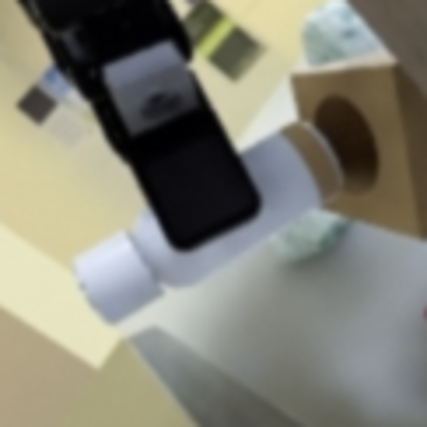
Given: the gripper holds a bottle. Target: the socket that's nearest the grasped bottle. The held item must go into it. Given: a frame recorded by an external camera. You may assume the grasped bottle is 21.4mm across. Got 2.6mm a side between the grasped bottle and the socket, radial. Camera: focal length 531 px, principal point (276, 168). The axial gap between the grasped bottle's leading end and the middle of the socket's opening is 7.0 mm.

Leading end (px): (321, 155)
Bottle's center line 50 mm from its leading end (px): (143, 262)
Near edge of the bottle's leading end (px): (335, 152)
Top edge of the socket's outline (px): (326, 97)
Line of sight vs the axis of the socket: 57°
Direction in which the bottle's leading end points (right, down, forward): [0.84, -0.50, 0.23]
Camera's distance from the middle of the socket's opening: 13.7 cm
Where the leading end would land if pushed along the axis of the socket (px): (343, 147)
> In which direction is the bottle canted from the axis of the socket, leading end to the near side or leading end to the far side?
Near side
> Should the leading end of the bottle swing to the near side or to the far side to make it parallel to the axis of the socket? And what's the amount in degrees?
Far side, 12°
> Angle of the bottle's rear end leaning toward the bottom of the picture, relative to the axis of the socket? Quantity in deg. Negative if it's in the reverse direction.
11
